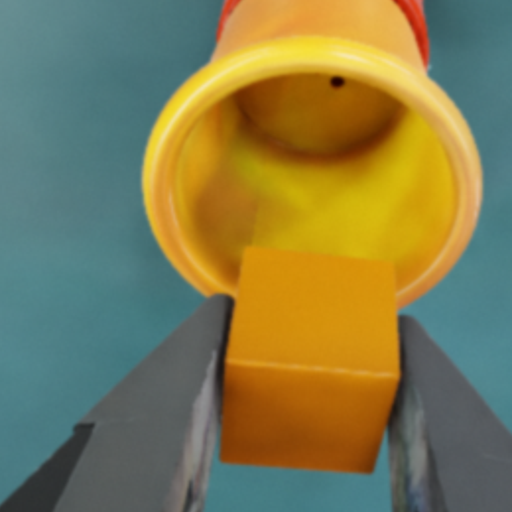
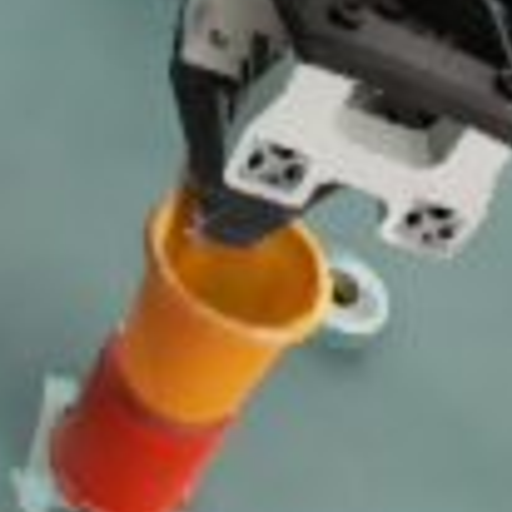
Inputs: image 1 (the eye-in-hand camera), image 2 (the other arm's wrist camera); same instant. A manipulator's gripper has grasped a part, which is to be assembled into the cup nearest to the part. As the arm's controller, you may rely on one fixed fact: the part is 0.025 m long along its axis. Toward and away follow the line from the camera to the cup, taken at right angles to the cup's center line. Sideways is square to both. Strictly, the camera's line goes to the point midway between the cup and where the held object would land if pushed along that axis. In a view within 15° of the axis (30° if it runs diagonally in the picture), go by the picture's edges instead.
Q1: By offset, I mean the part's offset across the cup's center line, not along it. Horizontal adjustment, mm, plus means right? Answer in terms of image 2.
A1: 11.7 mm
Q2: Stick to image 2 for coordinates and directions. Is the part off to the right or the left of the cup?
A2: It's off to the left.
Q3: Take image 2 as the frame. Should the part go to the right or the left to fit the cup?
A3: It should go to the right.
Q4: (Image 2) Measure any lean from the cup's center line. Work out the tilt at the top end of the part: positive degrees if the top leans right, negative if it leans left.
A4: -5°
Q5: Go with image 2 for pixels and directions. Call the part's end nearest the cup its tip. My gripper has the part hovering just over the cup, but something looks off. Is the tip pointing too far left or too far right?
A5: Too far right.
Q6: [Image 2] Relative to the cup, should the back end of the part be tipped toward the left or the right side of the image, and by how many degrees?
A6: Toward the right side, 5 degrees
